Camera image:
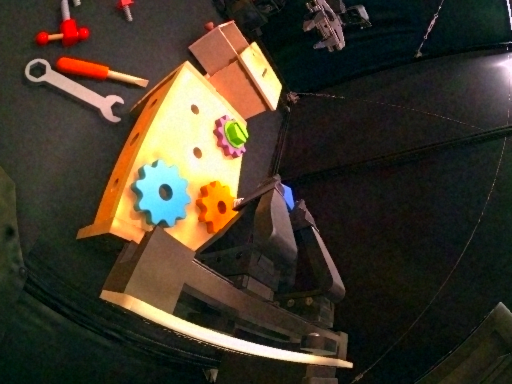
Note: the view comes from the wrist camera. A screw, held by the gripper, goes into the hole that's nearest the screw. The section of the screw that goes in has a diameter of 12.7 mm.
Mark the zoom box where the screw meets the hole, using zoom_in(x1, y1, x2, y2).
zoom_in(190, 160, 290, 260)
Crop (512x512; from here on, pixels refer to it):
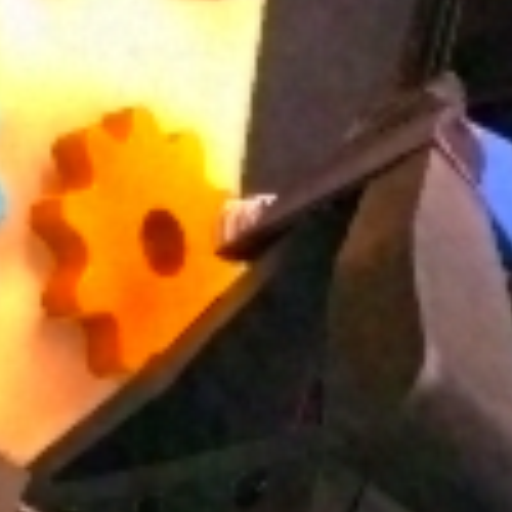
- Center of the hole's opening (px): (164, 242)
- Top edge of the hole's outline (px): (156, 207)
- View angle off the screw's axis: 36.5°
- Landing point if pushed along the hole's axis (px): (164, 244)
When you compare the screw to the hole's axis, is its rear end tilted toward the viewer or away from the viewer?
Toward
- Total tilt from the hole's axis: 17.6°
